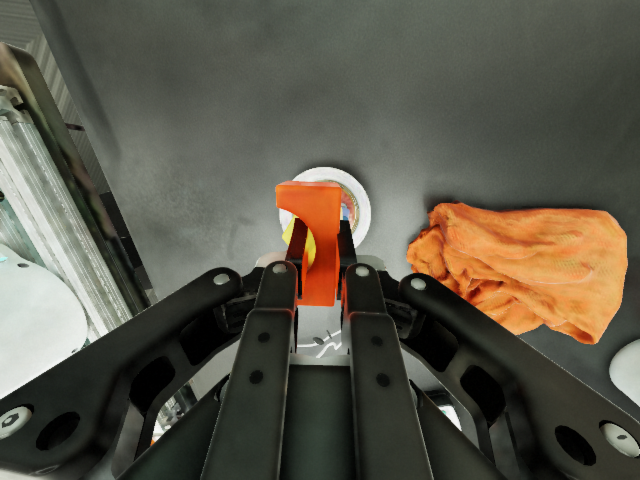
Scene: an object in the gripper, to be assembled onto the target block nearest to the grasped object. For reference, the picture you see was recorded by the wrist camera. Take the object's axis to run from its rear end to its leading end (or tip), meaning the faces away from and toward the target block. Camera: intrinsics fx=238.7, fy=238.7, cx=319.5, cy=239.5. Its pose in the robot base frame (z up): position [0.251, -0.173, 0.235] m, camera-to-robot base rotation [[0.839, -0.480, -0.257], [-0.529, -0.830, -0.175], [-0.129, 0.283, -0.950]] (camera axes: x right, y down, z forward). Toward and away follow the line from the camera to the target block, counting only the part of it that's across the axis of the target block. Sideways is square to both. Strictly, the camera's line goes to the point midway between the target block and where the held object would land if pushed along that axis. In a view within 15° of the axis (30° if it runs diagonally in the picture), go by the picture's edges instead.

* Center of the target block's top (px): x=312, y=236
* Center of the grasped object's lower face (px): x=310, y=233
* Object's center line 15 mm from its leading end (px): x=309, y=241
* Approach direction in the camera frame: [0.13, -0.28, 0.95]
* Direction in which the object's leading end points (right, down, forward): [0.02, -0.30, 0.95]
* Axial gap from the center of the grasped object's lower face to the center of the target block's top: 14.1 mm
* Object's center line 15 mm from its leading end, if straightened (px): x=305, y=241
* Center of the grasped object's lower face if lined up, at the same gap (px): x=308, y=242
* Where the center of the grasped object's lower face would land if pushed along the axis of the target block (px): x=314, y=228

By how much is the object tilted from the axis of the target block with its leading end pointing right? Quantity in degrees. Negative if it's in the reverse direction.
-6.1

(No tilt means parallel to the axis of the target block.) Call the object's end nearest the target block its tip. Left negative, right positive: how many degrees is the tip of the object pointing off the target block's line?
-6.1°

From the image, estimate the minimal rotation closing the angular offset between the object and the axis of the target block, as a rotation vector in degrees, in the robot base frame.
[-4, -5, 0]

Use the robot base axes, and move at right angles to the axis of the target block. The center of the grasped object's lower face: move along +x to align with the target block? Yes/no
No

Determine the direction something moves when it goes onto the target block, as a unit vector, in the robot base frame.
[0.00, 0.00, -1.00]

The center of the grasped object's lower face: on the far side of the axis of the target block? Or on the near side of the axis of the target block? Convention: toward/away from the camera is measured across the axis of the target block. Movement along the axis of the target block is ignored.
Near side

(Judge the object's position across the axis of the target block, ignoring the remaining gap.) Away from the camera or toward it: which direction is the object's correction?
Away from the camera.

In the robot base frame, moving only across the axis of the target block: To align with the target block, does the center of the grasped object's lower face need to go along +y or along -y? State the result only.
-y
